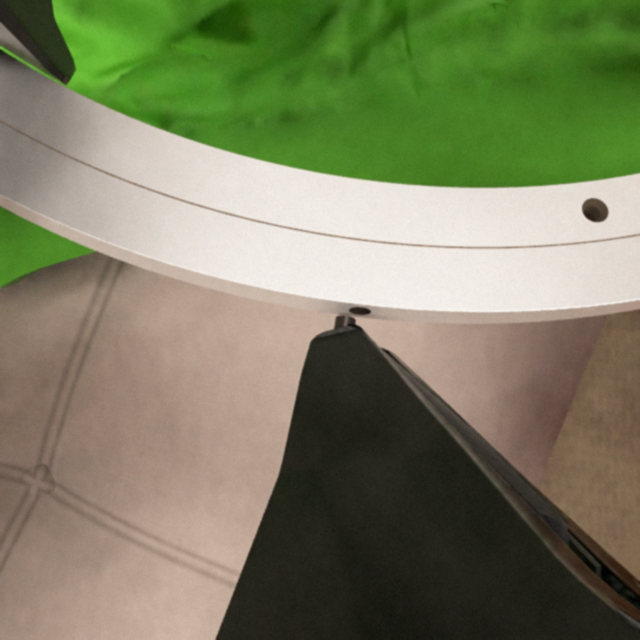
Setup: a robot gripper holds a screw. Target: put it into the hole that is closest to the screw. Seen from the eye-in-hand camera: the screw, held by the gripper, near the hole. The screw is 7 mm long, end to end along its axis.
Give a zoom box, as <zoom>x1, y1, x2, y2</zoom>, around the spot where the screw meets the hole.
<zoom>310, 260, 410, 360</zoom>
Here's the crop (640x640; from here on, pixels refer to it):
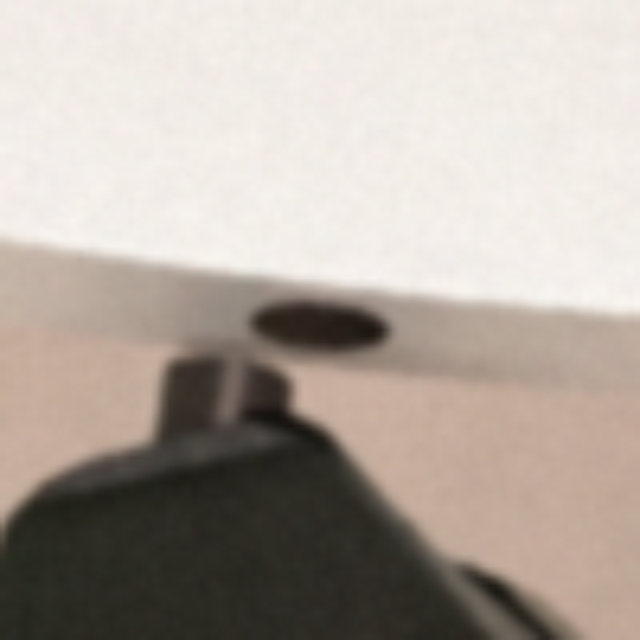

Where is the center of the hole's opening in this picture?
[320, 326]

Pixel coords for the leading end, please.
[228, 377]

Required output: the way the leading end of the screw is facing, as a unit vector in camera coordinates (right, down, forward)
[0.13, -0.94, 0.32]

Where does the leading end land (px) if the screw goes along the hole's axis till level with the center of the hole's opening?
[231, 341]

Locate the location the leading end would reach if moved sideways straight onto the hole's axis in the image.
[316, 363]

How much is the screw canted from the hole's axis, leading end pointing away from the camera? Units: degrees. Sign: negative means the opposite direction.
0

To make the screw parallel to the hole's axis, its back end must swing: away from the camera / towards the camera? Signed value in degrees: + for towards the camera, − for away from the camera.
0

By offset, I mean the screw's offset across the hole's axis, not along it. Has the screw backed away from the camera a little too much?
Yes

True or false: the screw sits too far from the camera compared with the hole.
True

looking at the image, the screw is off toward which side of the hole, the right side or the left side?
the left side

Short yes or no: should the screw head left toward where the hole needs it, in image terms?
No

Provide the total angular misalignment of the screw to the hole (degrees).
2
